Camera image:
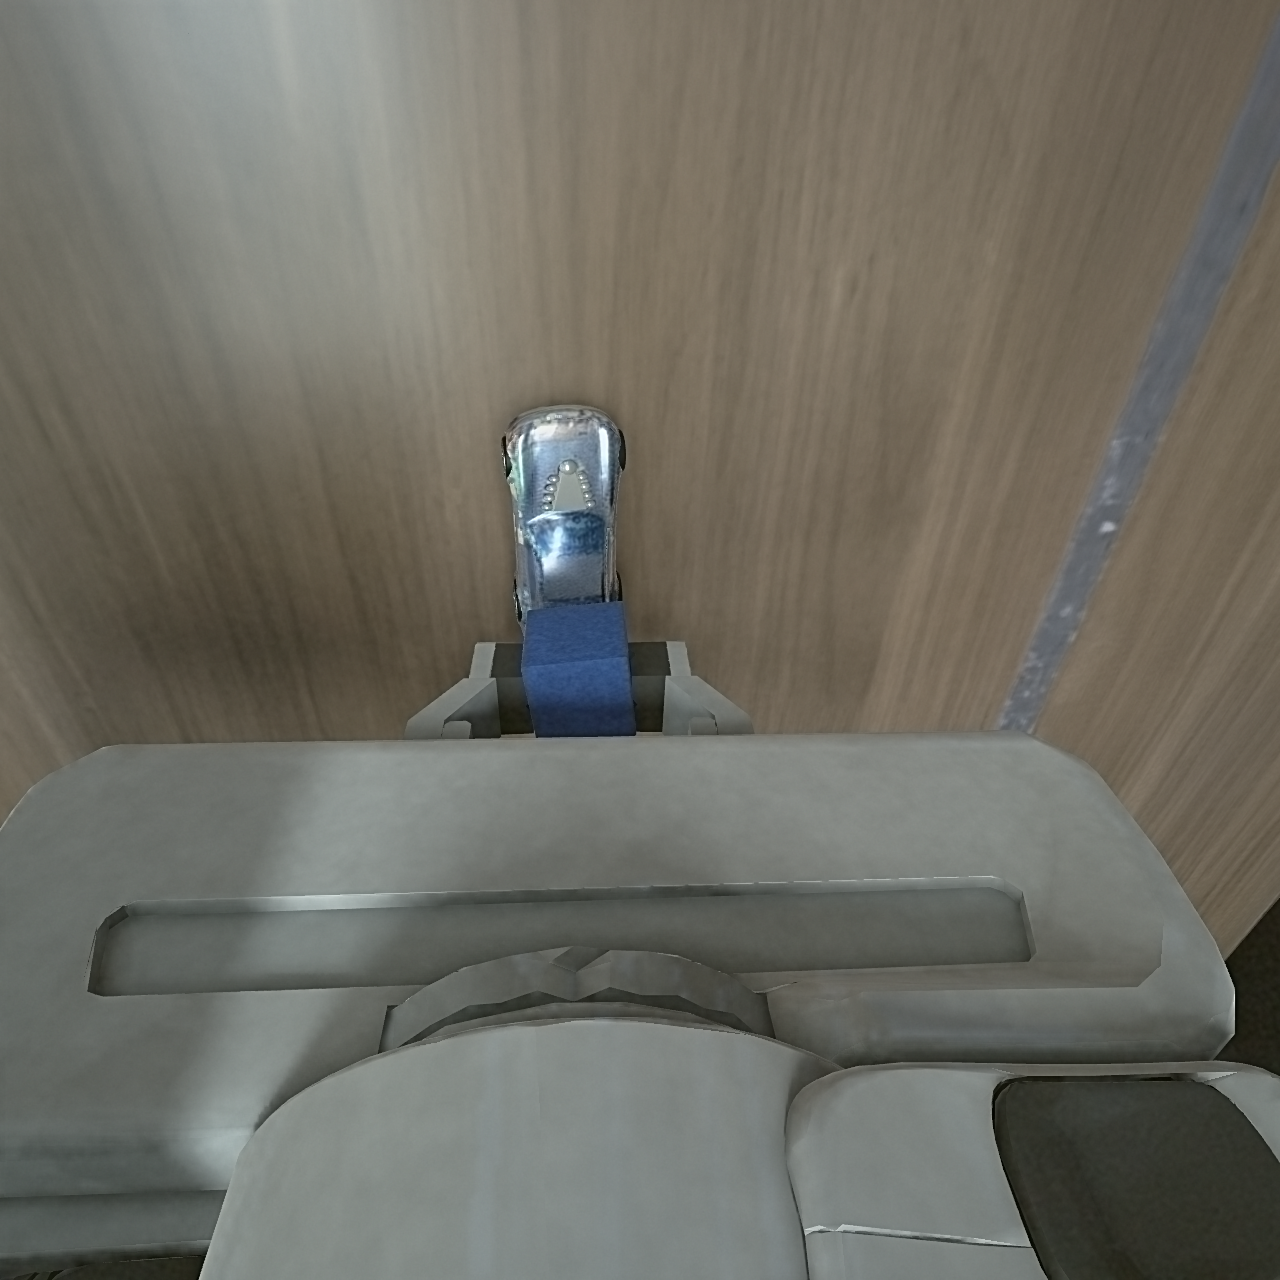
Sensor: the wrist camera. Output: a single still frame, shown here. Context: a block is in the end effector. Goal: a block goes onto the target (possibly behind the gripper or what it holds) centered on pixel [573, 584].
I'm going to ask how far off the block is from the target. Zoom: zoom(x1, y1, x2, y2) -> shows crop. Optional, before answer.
zoom(450, 510, 670, 730)
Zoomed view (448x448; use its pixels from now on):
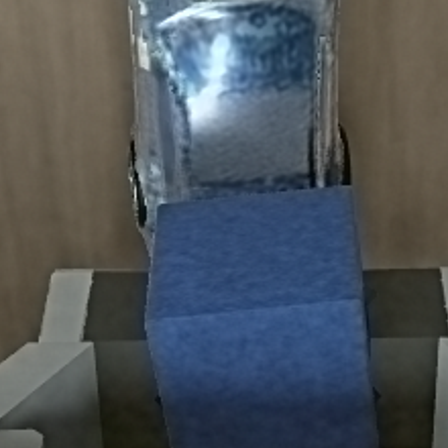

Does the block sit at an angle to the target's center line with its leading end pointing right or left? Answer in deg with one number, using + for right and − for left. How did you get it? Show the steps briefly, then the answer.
Leading end at (266, 271)
20 mm back along its center line: (266, 369)
If it were straight, that would be at (293, 370)
The difference has a component of 25.7 px left
At about 8.3 px/mm, that's 25.7 / 8.3 = 3.1 mm
Its back end leans asin(3.1 / 20) = 9° that way, so its leading end points right
Final answer: +9

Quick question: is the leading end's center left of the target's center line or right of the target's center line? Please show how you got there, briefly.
Leading end at (266, 271), target at (250, 150)
Gap along the axis ≈ 25.9 mm
Pushed straight on, it lands at (237, 164)
Its miss has a component of 16.2 px left
Scale that way ≈ 7.02 px/mm
Offset = 16.2 / 7.02 = 2.3 mm
Final answer: Left

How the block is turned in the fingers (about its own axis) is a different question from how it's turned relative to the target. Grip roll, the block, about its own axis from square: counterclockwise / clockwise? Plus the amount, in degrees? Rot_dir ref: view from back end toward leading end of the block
Counterclockwise, 7 deg

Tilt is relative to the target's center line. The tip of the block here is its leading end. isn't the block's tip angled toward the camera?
no

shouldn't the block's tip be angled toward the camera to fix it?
yes

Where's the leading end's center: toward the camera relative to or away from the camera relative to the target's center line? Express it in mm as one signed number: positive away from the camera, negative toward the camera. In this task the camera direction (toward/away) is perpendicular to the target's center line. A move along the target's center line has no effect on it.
+1.6

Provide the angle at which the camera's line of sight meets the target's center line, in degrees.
34 deg

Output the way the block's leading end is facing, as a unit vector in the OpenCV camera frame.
[-0.06, -0.58, 0.81]

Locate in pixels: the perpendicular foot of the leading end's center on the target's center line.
(281, 257)
